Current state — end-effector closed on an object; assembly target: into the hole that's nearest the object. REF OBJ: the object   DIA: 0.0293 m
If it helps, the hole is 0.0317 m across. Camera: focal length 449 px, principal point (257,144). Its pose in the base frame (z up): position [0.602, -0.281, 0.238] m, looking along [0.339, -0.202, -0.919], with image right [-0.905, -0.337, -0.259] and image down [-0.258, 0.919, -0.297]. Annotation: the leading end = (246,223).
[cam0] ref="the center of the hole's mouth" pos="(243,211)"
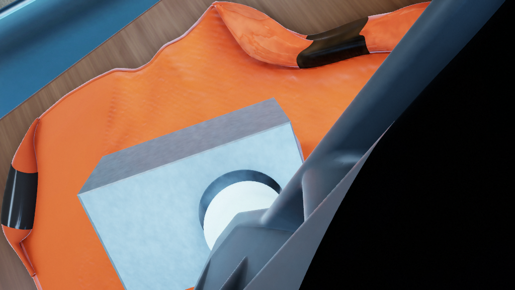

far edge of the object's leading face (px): (254,263)
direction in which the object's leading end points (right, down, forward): [-0.27, -0.10, 0.96]
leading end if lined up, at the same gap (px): (245,221)
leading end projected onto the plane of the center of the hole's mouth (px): (244,212)

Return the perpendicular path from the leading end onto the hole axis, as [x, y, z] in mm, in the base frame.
[0.3, -0.4, 0.4]

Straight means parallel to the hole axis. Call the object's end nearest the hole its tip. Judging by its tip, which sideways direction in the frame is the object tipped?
Left

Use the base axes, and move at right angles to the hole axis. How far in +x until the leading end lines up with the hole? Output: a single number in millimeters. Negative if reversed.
+0.3

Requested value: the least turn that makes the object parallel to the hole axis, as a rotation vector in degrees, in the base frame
[-11, 3, -9]

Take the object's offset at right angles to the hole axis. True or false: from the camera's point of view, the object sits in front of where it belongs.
False

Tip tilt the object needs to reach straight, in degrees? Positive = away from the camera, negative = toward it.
-10°

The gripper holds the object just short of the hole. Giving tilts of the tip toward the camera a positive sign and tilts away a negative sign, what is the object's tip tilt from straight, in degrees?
-10°
